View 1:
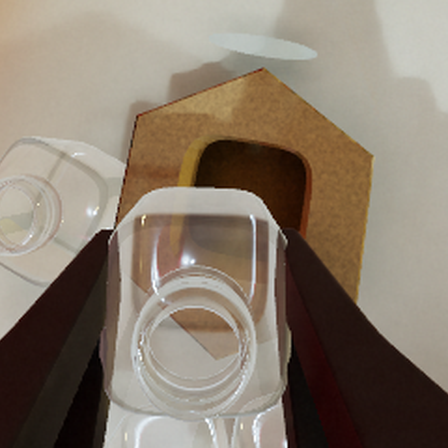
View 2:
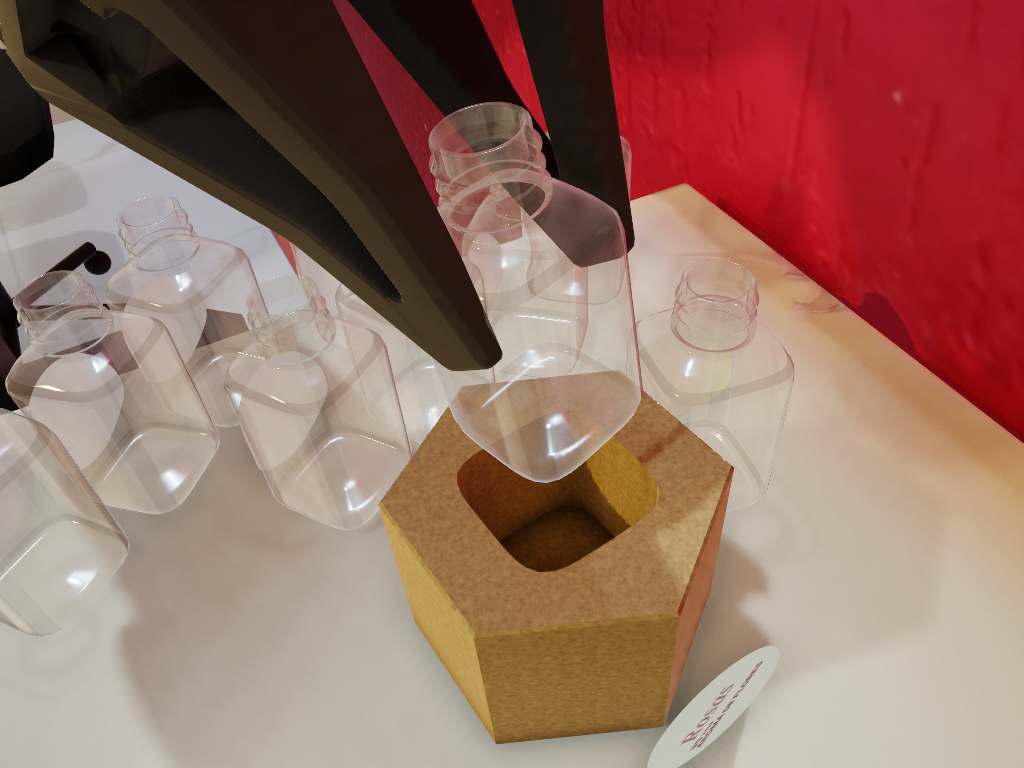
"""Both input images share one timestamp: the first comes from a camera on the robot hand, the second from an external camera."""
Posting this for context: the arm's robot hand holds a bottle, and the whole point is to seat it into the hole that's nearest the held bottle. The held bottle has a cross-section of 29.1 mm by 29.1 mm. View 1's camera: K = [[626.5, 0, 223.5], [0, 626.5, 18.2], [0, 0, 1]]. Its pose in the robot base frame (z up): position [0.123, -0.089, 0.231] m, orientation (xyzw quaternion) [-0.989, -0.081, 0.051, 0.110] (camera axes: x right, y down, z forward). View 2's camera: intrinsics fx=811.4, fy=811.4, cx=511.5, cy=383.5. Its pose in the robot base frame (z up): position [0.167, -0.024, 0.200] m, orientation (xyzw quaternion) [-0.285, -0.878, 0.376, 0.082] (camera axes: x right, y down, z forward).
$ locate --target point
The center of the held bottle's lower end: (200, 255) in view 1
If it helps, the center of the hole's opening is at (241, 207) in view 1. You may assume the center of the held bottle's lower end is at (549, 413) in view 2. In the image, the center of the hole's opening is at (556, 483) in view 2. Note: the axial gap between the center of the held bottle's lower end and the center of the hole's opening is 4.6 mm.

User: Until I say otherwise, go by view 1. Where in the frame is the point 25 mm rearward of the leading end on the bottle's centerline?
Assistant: (198, 286)
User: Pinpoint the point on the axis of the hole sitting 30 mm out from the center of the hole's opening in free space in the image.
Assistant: (231, 218)
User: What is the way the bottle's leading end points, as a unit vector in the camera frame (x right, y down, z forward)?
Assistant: [-0.02, 0.16, 0.99]
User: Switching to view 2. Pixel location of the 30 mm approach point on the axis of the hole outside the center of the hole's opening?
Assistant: (550, 362)
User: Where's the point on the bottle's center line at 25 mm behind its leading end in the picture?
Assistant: (524, 314)
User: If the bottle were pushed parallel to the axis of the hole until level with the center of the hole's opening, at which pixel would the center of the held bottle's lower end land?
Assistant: (550, 430)
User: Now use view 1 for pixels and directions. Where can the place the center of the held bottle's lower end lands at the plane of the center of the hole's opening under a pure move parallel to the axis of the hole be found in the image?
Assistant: (202, 252)
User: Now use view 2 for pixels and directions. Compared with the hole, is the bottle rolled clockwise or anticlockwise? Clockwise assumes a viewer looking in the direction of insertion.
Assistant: Anticlockwise
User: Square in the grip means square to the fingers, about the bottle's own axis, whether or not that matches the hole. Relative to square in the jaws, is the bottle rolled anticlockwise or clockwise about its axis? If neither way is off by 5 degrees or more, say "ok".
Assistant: ok
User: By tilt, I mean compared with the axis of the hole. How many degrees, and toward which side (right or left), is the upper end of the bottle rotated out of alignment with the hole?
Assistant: 7° to the left
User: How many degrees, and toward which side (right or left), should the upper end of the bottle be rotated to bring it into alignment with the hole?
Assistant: 7° to the right
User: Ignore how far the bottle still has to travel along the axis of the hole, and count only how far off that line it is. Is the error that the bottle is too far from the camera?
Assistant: Yes
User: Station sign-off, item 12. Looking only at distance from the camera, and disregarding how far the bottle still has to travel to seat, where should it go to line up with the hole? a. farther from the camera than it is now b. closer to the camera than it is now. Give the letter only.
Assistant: b
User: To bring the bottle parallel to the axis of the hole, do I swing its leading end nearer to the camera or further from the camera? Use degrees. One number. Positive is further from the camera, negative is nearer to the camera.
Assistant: -1
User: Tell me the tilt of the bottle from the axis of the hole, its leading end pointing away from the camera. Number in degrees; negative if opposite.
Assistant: 1
